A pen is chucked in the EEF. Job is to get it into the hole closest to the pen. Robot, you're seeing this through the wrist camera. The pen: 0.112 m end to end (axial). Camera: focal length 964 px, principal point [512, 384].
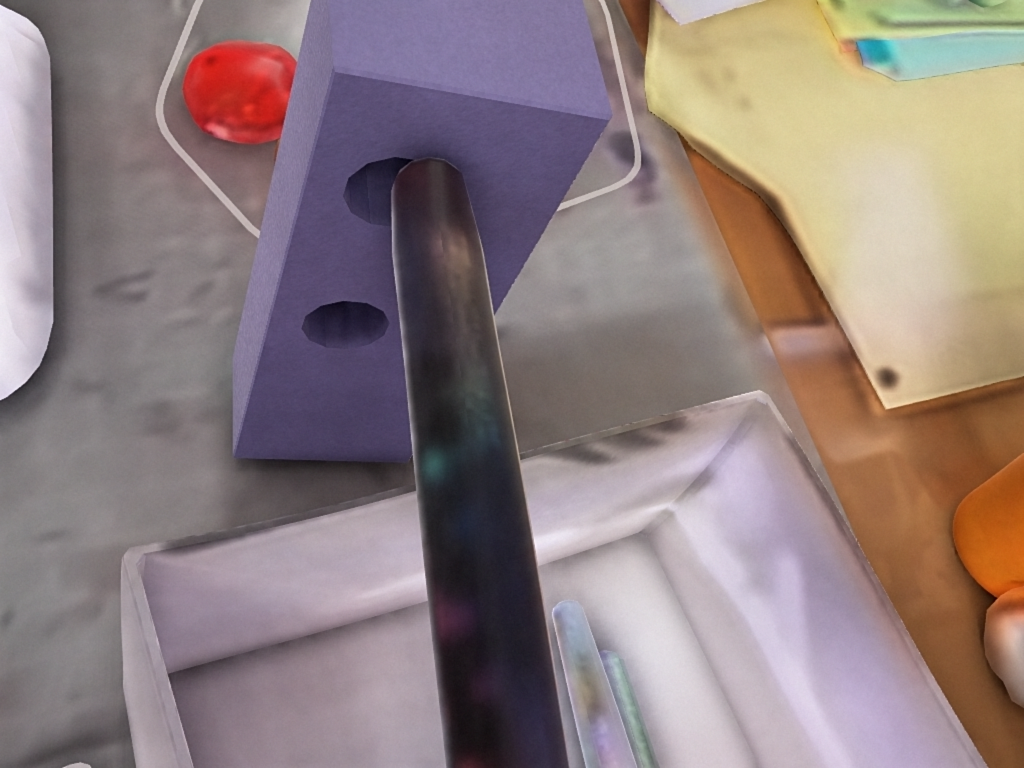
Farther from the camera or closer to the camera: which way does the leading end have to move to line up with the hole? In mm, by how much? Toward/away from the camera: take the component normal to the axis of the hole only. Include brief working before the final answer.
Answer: Leading end at [427, 173], hole at [395, 193]
Gap along the axis ≈ 1.2 mm
Pushed straight in, it lands at [426, 166]
Its miss has a component of 24.1 px closer to the camera
Scale that way ≈ 5.07 px/mm
Offset = 24.1 / 5.07 = 4.8 mm
Answer: 4.8 mm farther

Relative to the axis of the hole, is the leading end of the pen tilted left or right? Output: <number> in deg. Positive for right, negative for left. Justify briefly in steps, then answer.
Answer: Leading end at [427, 173]
50 mm back along its center line: [475, 526]
If it were straight, that would be at [472, 528]
The difference has a component of 2.8 px right
At about 9.41 px/mm, that's 2.8 / 9.41 = 0.3 mm
Its back end leans asin(0.3 / 50) = 0° that way
Answer: 0

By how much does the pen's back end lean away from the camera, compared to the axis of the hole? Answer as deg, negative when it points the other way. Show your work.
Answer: Leading end at [427, 173]
50 mm back along its center line: [475, 526]
If it were straight, that would be at [472, 528]
The difference has a component of 0.9 px closer to the camera
At about 3.42 px/mm, that's 0.9 / 3.42 = 0.3 mm
Its back end leans asin(0.3 / 50) = 0° that way
Answer: 0

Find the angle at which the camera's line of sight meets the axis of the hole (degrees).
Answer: 49

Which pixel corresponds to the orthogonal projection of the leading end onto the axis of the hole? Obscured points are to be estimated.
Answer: [396, 200]
